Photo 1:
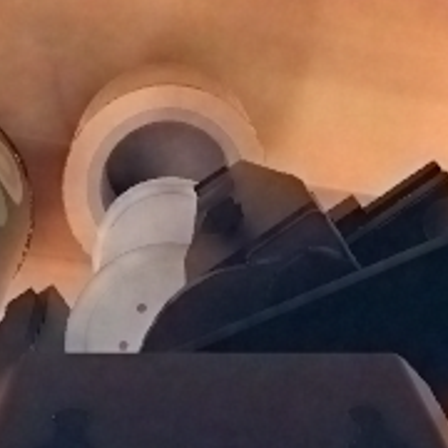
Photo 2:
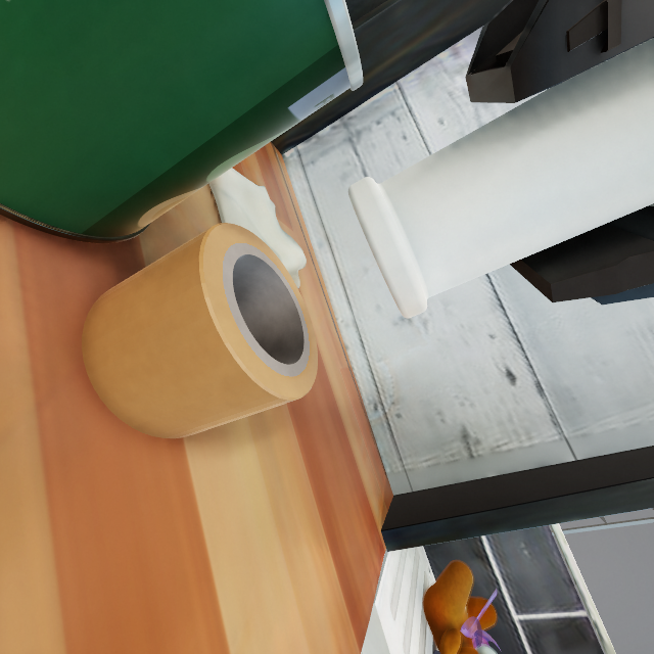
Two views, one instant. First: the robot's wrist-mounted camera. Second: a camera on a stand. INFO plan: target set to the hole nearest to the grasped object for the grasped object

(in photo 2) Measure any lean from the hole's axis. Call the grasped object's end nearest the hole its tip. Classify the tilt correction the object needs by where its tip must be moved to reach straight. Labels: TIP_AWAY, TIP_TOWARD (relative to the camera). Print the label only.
TIP_AWAY
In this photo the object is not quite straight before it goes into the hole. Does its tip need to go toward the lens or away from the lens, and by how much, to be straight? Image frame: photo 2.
Away from the lens, 2.0°
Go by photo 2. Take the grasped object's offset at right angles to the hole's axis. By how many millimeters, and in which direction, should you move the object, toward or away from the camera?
5 mm away from the camera
